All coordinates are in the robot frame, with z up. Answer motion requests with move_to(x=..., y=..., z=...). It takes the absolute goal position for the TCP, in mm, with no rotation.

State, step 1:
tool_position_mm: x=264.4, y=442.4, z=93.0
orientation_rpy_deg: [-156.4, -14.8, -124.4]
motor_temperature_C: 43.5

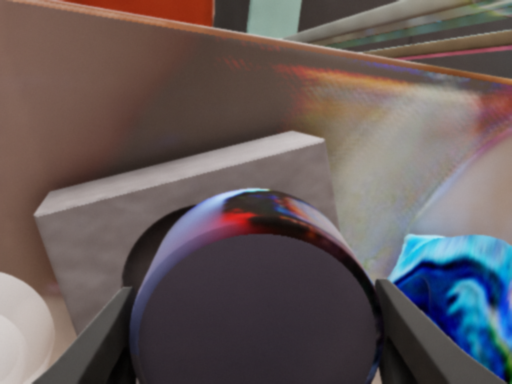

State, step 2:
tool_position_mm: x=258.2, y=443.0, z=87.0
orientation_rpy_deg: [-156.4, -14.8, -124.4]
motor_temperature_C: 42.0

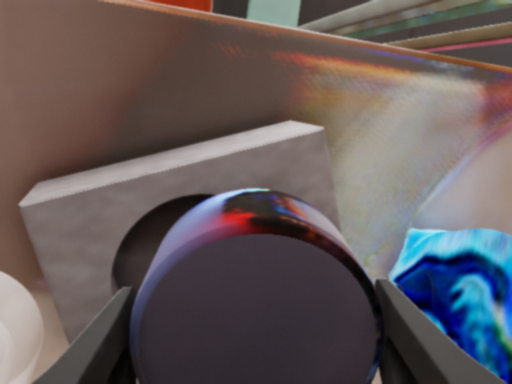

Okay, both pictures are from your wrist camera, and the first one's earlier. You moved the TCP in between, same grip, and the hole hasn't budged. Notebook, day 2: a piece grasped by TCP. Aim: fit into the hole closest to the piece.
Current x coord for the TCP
258.2

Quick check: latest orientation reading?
[-156.4, -14.8, -124.4]

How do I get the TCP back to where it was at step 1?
move_to(x=264.4, y=442.4, z=93.0)
